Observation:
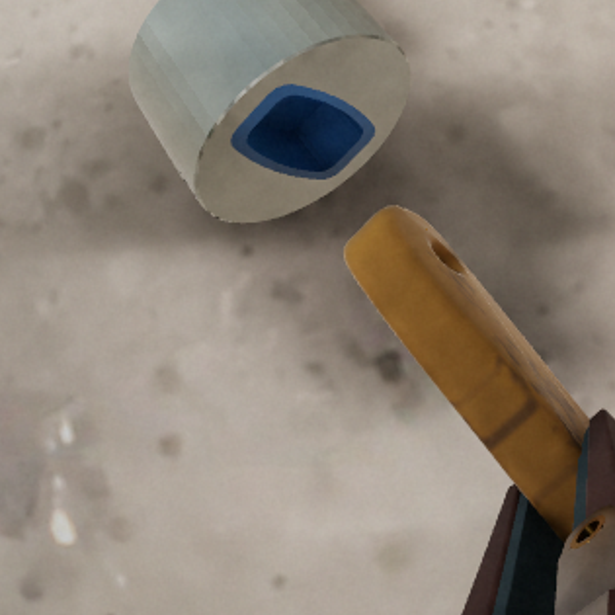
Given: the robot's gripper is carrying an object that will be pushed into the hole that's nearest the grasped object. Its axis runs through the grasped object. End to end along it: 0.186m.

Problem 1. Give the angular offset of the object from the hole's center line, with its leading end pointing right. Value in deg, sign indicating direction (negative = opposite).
0

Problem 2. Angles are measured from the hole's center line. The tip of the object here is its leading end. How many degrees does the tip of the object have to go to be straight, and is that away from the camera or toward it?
3°, toward the camera

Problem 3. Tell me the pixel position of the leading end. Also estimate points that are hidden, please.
(379, 228)

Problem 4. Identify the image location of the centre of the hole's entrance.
(308, 136)

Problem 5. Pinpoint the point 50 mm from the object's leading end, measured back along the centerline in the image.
(509, 394)

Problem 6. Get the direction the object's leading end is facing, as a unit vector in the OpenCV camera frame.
[-0.58, -0.70, 0.42]

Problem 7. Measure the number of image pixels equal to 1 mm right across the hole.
4.0

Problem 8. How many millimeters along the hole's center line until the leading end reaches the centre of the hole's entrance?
32.1 mm

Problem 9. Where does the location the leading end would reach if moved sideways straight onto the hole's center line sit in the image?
(380, 228)

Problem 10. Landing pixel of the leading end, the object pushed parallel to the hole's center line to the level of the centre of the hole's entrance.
(308, 135)
